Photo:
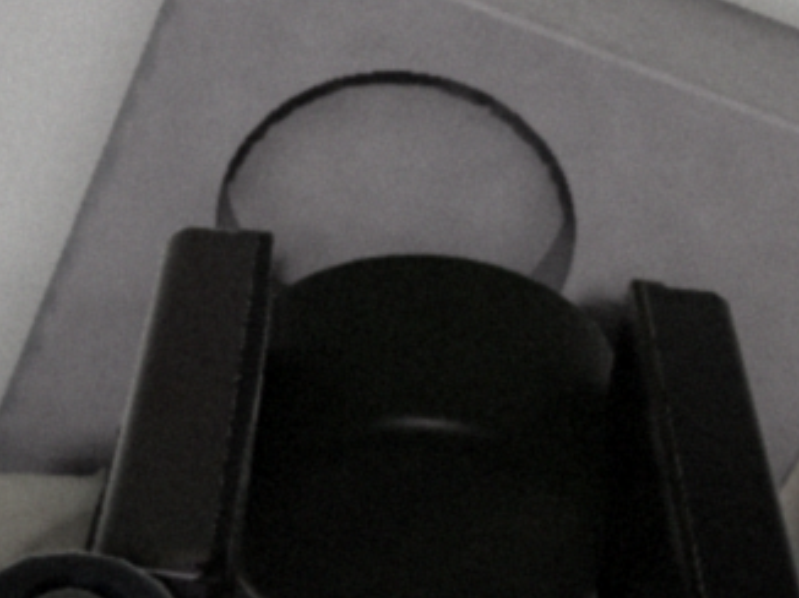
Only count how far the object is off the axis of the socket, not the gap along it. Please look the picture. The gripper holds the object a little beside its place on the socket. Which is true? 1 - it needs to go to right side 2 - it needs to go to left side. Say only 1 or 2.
2

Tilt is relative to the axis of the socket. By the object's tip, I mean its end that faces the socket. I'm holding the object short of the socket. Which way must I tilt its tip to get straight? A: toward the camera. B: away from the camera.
B

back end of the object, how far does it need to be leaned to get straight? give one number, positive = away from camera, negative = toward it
-16°
